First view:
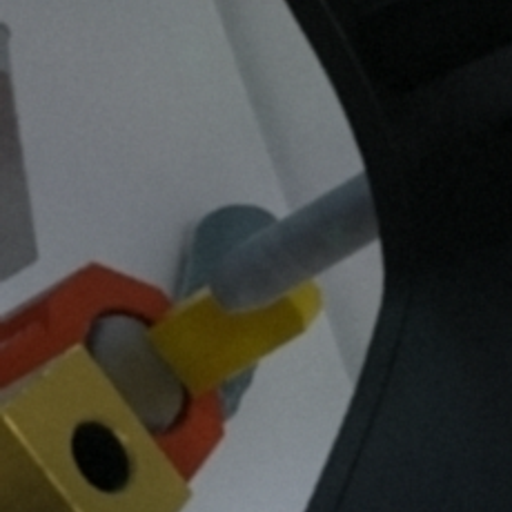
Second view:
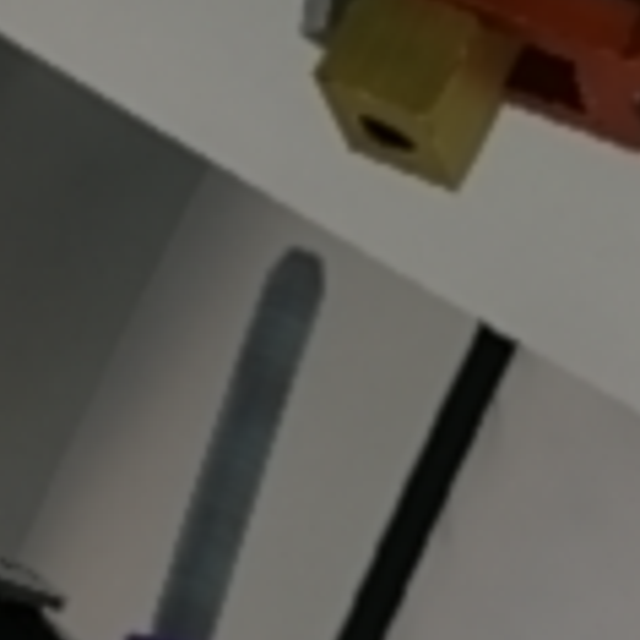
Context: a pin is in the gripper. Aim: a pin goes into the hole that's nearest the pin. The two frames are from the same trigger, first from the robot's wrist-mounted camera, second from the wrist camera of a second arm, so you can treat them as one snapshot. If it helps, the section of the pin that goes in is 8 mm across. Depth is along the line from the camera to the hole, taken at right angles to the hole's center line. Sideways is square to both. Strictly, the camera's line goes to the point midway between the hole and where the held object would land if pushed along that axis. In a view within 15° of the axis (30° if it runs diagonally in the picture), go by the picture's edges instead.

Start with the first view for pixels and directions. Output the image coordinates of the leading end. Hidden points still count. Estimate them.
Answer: (219, 295)
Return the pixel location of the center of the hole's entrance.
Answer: (103, 455)
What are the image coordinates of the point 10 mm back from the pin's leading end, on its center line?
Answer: (295, 249)
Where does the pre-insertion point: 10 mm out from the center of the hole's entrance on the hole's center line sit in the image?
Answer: (175, 411)
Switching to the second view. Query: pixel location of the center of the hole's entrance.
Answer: (385, 135)
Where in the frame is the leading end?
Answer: (306, 253)
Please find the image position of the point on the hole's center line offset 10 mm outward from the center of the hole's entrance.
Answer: (352, 199)
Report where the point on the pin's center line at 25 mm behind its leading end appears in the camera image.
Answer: (243, 438)
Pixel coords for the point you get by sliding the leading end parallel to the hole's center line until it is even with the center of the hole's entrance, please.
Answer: (381, 109)
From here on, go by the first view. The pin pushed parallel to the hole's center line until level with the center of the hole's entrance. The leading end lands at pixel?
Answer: (63, 390)
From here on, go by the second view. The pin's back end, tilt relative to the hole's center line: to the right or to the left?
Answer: Right
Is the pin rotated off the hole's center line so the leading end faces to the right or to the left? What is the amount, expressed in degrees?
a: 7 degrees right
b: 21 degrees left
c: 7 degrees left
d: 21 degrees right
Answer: c
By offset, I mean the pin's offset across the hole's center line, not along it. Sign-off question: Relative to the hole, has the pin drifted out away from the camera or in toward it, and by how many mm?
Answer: In toward the camera, 8.8 mm
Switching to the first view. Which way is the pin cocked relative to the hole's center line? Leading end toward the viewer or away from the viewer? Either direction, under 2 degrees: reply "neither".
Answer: Toward
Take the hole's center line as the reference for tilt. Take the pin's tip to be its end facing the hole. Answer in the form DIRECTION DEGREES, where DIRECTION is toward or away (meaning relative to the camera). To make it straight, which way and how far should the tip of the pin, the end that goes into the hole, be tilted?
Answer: away 7
